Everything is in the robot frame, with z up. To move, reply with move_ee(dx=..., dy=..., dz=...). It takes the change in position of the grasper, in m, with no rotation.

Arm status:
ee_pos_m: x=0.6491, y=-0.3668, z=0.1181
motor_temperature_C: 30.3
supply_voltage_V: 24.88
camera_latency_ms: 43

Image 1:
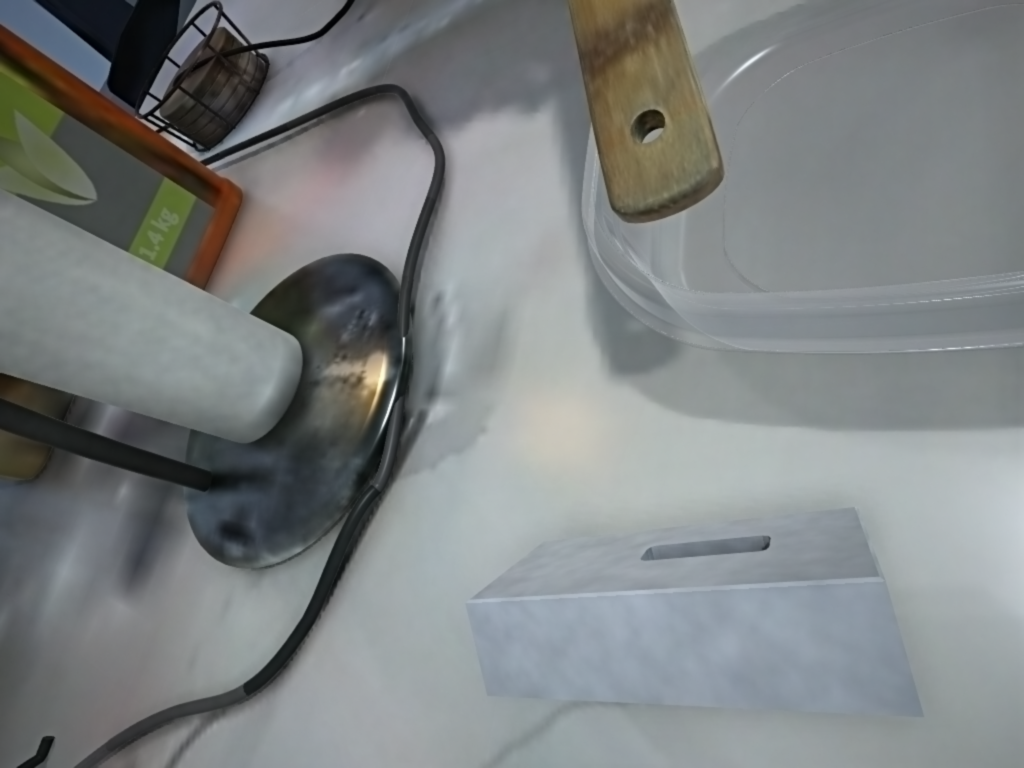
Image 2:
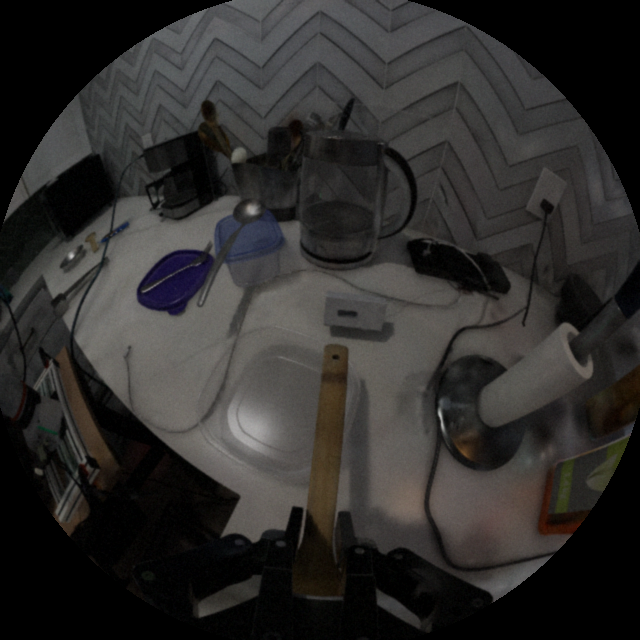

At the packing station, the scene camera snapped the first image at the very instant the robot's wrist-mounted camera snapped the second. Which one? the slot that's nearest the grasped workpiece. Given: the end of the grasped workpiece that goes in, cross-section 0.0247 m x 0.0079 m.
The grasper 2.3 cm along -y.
move_ee(dx=0.0000, dy=-0.0230, dz=0.0000)

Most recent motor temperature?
30.3 C
